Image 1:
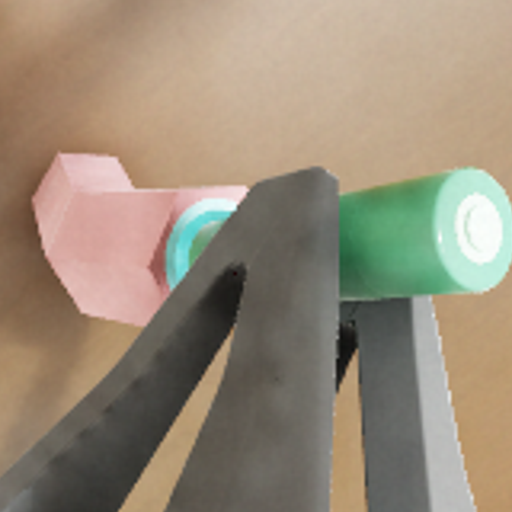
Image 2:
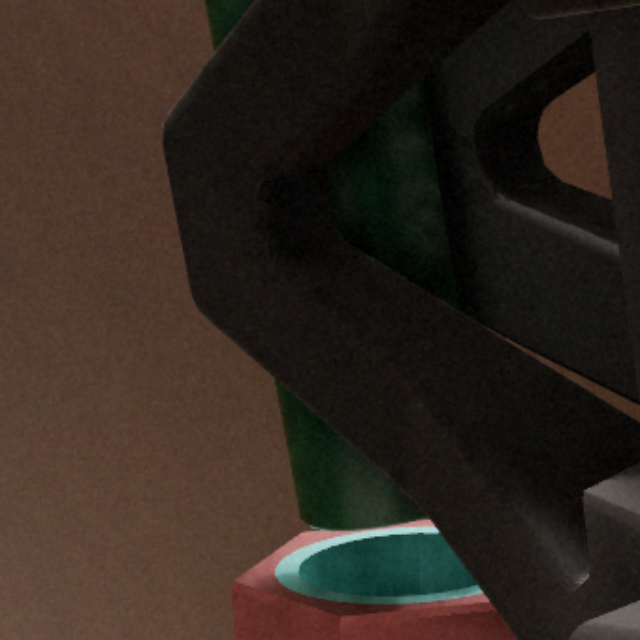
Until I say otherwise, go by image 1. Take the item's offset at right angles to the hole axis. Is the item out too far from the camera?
No
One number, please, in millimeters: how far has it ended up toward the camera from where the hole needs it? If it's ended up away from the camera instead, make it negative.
+3 mm
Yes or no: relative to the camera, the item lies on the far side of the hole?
No
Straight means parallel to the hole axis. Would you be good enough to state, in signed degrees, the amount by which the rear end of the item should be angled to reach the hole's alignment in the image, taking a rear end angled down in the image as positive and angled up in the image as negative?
+8°
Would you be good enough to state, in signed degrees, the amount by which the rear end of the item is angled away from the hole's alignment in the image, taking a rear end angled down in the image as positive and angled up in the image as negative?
-8°
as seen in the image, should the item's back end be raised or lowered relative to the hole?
it should be lowered.
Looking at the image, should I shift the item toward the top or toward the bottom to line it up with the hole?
Shift it toward the top of the image.
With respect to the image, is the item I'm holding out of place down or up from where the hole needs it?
down
